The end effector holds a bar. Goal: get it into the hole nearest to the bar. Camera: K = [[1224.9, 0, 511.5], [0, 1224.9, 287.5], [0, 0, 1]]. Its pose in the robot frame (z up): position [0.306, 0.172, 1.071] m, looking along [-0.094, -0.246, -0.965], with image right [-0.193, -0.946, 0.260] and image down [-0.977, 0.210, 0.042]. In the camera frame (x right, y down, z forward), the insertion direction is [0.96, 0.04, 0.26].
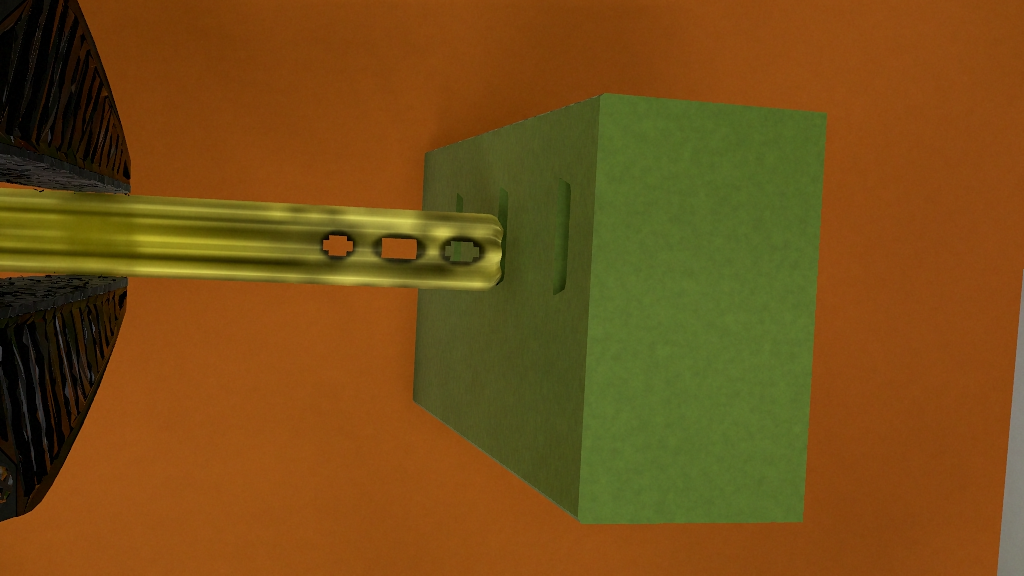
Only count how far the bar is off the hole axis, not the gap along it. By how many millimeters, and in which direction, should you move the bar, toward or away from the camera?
10 mm away from the camera
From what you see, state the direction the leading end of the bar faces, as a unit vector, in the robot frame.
[-0.25, -0.97, 0.04]
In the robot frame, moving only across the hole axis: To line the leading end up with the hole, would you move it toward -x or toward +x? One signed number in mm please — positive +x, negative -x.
+3
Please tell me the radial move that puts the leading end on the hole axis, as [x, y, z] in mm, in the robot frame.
[3.0, -0.8, -10.4]
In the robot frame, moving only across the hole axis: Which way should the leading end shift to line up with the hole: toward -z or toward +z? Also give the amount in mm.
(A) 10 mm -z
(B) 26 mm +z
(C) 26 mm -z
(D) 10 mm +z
A
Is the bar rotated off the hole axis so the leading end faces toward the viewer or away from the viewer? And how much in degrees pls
toward, 2 deg
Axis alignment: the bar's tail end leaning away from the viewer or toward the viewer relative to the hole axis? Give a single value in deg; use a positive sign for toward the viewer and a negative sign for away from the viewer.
-2
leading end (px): [501, 253]
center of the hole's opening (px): [501, 236]
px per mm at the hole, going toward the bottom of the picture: 5.4
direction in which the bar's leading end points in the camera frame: [0.97, 0.04, 0.22]
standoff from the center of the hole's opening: 3 mm
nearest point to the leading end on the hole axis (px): [487, 235]
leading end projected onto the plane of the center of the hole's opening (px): [515, 254]
